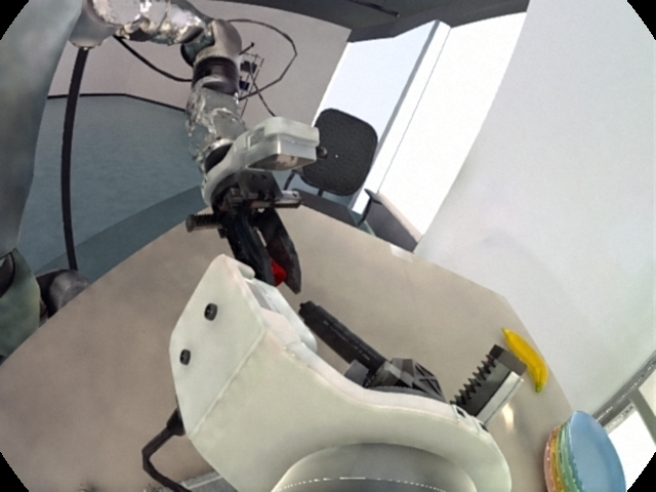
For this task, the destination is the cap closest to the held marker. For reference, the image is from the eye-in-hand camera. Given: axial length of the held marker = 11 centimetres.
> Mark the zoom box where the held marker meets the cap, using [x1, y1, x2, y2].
[230, 240, 370, 380]
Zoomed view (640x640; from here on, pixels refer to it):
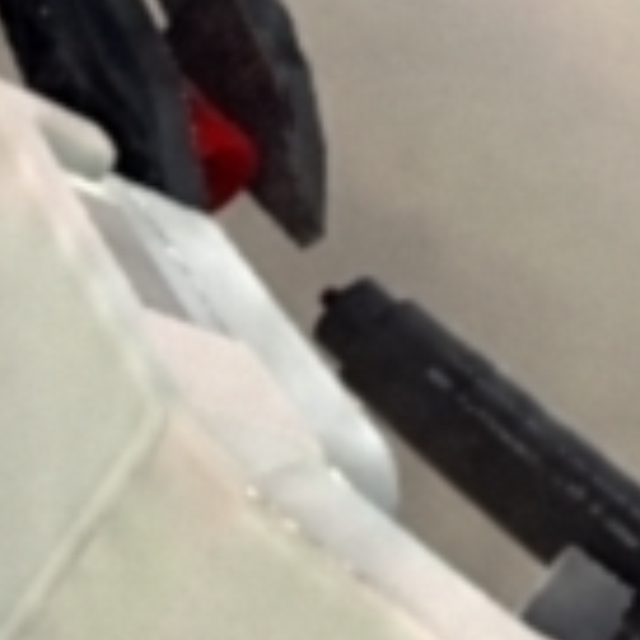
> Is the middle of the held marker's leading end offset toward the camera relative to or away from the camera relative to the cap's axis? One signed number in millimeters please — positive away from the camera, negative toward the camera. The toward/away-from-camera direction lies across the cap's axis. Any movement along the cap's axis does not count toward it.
-0.8
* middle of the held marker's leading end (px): x=322, y=291
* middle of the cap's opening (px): x=213, y=181
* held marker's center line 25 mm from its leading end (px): x=435, y=391
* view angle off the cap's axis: 58°
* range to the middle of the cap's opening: 20.8 cm
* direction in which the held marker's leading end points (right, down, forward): [-0.72, -0.52, 0.46]
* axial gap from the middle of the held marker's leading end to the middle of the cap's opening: 29.2 mm
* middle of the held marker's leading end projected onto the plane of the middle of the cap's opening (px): x=216, y=175
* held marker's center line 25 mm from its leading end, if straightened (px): x=427, y=400
